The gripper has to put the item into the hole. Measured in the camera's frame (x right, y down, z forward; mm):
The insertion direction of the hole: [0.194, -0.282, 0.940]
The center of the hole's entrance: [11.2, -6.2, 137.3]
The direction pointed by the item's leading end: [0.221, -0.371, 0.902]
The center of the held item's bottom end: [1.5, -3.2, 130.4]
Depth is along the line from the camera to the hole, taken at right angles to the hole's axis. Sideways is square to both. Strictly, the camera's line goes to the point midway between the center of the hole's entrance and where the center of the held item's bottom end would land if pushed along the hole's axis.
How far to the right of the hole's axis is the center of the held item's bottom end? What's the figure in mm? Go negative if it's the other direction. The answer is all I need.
-7

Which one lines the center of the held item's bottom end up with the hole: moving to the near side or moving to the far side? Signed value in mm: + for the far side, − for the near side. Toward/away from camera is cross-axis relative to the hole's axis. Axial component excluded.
-5

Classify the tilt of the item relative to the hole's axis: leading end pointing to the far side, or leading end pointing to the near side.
near side
